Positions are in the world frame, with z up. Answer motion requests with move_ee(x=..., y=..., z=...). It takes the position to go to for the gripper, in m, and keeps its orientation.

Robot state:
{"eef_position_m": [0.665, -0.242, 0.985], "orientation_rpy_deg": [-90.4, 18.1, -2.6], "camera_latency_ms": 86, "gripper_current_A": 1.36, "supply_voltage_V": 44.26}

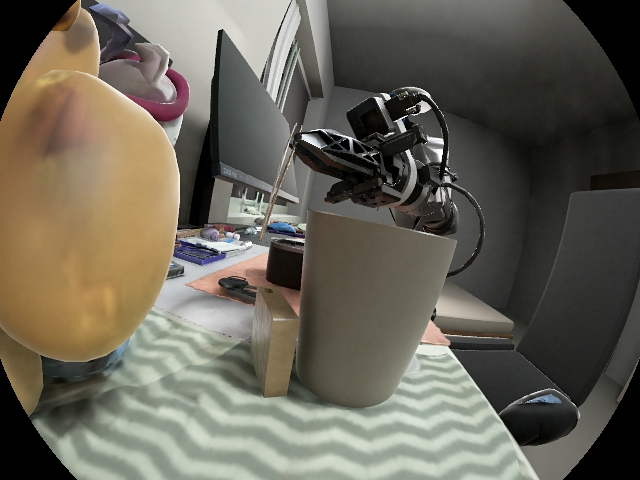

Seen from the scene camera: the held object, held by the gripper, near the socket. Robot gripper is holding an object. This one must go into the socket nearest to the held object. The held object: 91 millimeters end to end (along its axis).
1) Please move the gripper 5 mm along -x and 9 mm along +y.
move_ee(x=0.660, y=-0.233, z=0.985)
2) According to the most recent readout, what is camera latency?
86 ms
